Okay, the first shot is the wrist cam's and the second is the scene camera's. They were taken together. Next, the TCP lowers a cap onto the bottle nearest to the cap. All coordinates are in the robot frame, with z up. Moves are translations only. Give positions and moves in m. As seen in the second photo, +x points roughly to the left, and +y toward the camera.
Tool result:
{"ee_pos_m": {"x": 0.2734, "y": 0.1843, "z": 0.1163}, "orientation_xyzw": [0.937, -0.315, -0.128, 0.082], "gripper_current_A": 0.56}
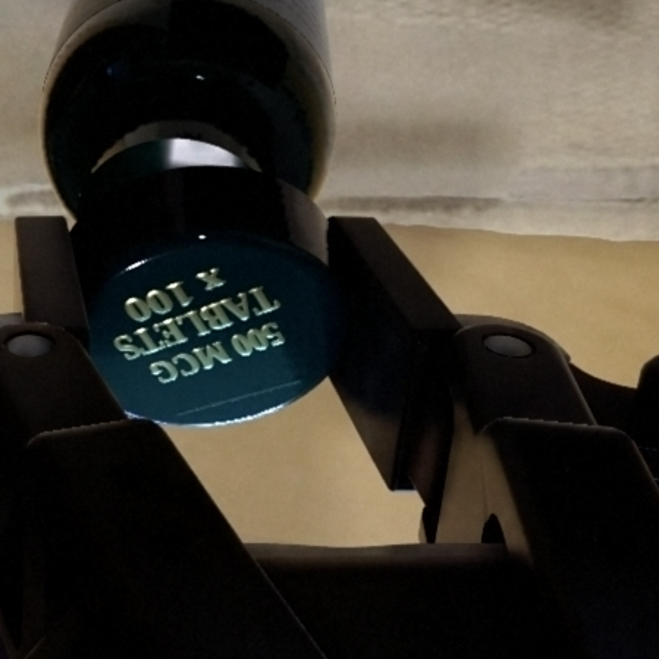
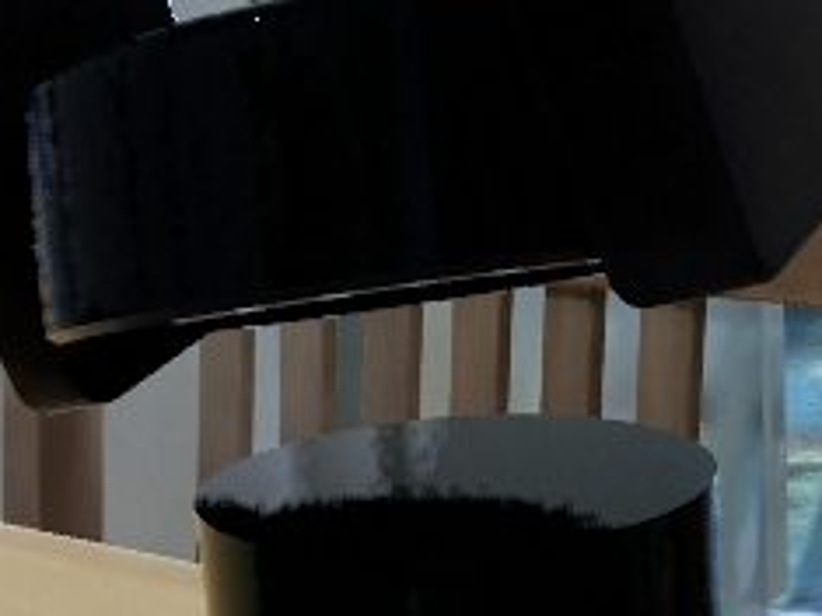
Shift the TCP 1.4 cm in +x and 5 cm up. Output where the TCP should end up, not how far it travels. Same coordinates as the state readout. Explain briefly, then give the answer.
Now at {"x": 0.2734, "y": 0.1843, "z": 0.1163}
Move by {"x": 0.0140, "y": 0.0000, "z": 0.0500}
x: 0.2734 + 0.0140 = 0.2874
y: 0.1843 + 0.0000 = 0.1843
z: 0.1163 + 0.0500 = 0.1663
Final answer: {"x": 0.2874, "y": 0.1843, "z": 0.1663}
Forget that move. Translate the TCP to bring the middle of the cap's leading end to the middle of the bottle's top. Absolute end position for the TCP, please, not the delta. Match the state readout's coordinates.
{"x": 0.2707, "y": 0.1862, "z": 0.1060}
